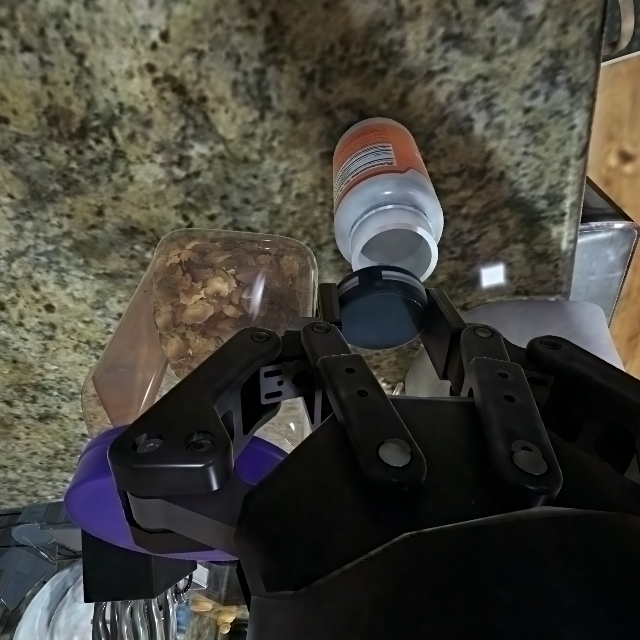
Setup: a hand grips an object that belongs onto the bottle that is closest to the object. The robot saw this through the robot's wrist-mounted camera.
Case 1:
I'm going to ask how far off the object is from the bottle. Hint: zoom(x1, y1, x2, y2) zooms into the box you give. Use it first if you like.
zoom(260, 180, 490, 410)
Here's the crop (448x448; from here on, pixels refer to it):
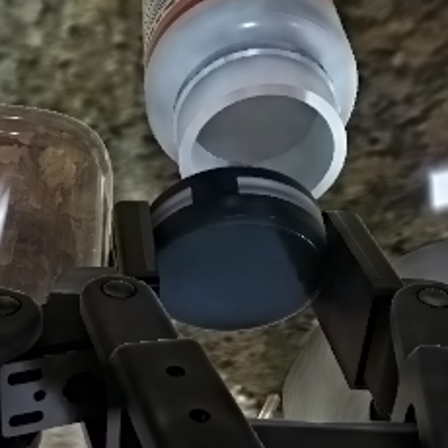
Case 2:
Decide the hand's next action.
Swing the object's tail end 6.6° closer to the camera, pivoting on its leading end. Shift the object 9 mm right and 9 mm closer to the camera. Then slide it straight on.
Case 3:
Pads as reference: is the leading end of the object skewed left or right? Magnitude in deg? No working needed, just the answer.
0.2° left
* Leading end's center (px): (229, 230)
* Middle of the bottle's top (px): (261, 156)
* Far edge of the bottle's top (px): (270, 219)
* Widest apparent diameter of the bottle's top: 170 px
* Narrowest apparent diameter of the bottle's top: 134 px
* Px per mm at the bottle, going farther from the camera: 3.7
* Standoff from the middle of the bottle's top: 12 mm
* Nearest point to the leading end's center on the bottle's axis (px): (268, 190)
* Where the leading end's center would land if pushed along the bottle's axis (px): (225, 196)
